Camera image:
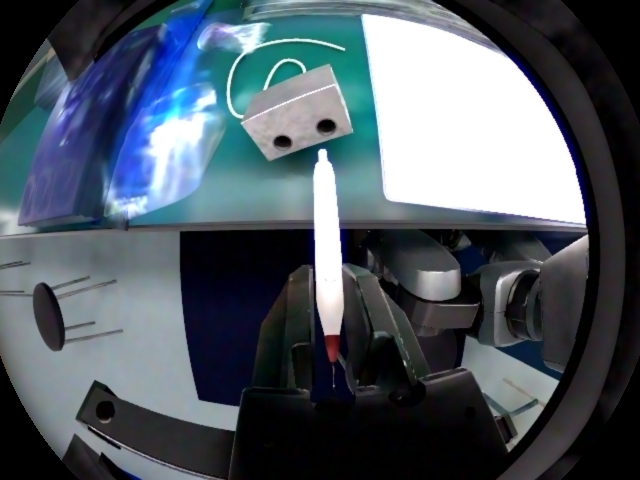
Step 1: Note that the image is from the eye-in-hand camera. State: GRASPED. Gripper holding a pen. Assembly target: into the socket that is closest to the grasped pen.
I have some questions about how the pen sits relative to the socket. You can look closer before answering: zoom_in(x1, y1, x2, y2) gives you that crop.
zoom_in(270, 100, 380, 210)
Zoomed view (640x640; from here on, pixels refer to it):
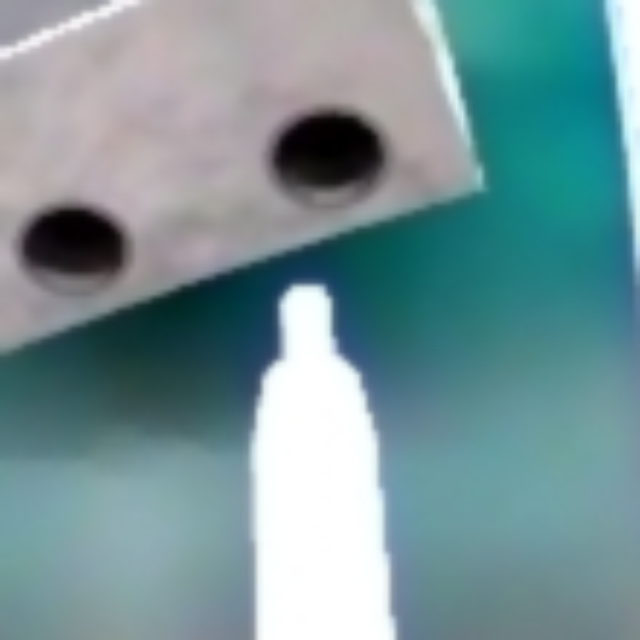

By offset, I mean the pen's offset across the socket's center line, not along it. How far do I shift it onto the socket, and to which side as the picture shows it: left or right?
4 mm to the right

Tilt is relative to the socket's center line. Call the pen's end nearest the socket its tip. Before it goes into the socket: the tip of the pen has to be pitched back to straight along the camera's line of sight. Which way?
Away from the lens

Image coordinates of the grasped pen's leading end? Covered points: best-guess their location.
(305, 302)

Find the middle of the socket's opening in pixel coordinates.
(328, 158)

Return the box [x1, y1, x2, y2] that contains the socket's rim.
[273, 112, 383, 202]

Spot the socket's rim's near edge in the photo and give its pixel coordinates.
(325, 112)

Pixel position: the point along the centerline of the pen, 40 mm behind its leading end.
(321, 585)

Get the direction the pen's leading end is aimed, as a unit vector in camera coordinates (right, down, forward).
[-0.03, -0.88, 0.48]

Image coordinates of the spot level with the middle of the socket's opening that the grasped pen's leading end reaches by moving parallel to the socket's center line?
(296, 164)
